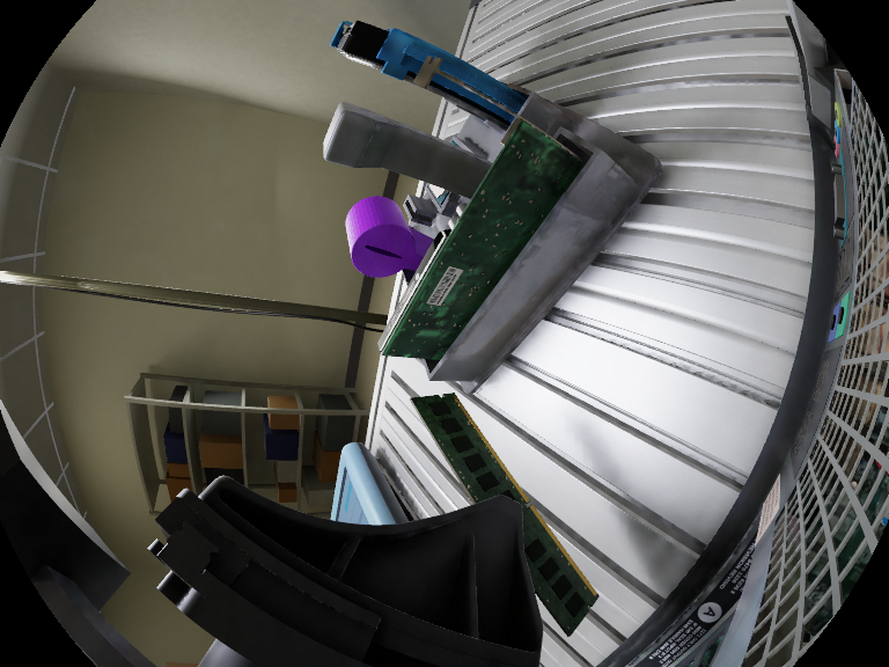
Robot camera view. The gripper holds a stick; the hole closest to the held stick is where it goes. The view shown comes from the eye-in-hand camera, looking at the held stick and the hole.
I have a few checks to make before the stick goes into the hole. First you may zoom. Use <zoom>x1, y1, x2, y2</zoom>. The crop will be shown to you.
<zoom>310, 227, 750, 667</zoom>
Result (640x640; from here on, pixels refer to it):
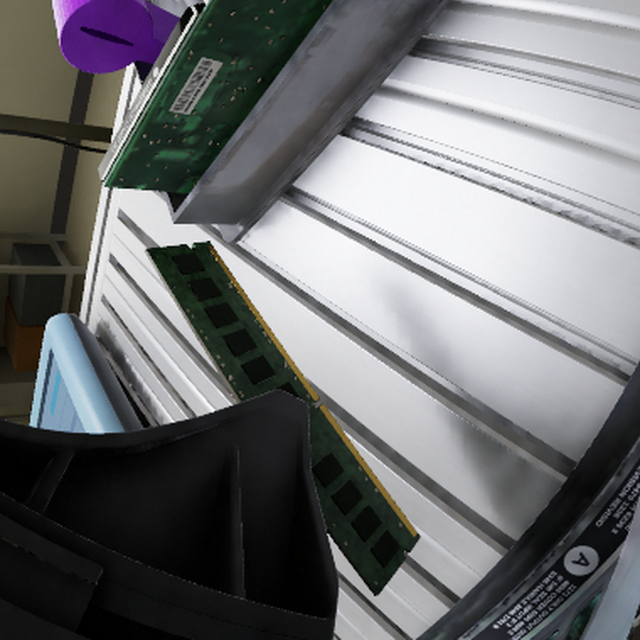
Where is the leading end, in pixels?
(178,245)
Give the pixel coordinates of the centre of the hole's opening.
(107,37)
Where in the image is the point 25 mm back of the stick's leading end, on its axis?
(215,302)
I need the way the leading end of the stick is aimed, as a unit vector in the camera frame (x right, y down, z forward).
[-0.50, -0.68, 0.54]
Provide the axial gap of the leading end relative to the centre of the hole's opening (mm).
127.3 mm
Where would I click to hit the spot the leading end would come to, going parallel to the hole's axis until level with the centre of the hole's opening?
(108,37)
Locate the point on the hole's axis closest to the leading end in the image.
(176,246)
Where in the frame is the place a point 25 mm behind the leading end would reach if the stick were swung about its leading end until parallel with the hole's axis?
(200,308)
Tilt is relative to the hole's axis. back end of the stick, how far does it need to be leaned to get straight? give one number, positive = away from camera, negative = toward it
-2°
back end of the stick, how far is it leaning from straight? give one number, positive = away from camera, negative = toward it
+2°
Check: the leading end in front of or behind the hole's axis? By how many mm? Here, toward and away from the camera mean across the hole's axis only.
behind, 0.3 mm
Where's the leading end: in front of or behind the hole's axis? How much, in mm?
behind, 0.3 mm
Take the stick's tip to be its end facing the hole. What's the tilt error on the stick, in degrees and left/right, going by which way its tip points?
12° left
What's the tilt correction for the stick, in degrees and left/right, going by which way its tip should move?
12° right
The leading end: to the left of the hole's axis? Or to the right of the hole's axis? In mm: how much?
right, 0.8 mm
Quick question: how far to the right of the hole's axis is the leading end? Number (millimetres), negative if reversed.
0.8
